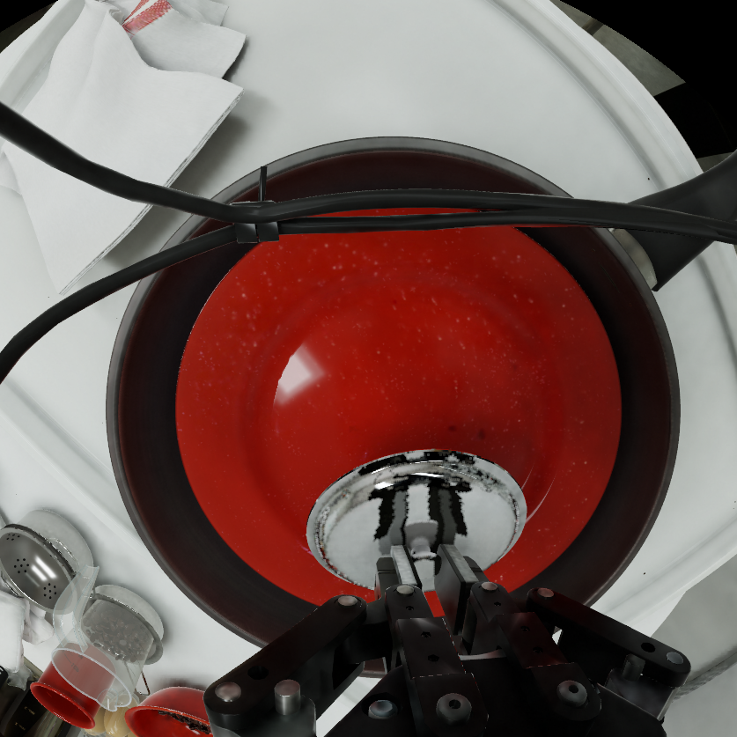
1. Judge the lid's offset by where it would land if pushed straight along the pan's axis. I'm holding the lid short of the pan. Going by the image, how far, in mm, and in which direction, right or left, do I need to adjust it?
2 mm, left
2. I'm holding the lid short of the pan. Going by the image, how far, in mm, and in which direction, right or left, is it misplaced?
2 mm, right
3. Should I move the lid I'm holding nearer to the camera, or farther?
I should move it nearer.
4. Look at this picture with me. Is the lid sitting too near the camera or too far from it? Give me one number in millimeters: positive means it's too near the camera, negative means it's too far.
-12 mm
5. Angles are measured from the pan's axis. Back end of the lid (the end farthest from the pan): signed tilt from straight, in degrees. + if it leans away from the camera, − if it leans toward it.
18.3°
